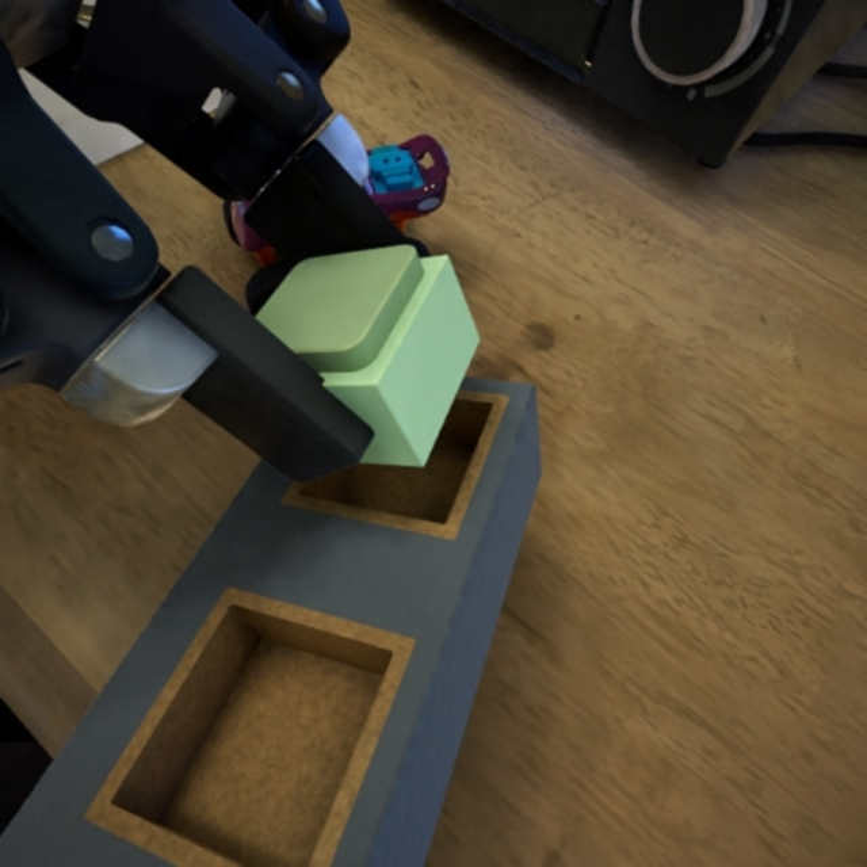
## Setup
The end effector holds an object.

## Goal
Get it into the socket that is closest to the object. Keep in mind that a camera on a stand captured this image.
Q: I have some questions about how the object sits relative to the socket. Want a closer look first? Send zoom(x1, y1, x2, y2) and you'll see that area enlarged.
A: zoom(210, 250, 570, 610)
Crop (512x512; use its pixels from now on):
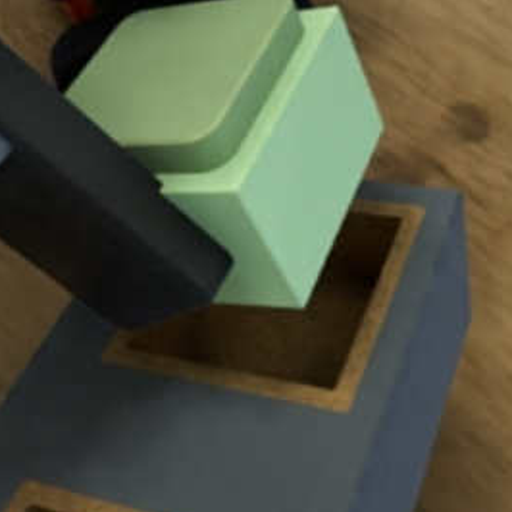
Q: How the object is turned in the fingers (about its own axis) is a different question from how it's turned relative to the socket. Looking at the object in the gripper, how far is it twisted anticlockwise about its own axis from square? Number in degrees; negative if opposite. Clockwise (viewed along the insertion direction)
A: 1
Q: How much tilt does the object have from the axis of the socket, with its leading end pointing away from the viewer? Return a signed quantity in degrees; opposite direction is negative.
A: -3
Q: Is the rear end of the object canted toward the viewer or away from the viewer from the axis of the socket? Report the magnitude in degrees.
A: Away, 3 degrees
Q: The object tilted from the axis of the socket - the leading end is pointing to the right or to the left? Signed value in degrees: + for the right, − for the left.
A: 10
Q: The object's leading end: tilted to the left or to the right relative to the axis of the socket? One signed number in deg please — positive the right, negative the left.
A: 10
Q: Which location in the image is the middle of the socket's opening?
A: (268,280)
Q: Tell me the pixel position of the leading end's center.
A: (244,209)
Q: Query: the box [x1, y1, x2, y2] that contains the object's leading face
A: [99, 126, 385, 310]
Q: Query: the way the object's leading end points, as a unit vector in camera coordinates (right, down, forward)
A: [0.35, 0.65, 0.67]
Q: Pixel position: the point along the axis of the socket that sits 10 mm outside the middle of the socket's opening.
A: (252,233)
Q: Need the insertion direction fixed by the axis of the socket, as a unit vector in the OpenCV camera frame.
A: [0.18, 0.68, 0.71]
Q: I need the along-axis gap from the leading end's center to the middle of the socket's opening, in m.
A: 0.0147 m
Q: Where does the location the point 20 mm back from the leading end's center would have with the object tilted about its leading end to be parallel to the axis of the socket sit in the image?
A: (203,87)
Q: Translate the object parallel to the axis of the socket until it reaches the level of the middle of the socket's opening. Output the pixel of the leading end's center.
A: (267,282)
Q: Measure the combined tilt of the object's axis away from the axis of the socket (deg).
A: 10 degrees
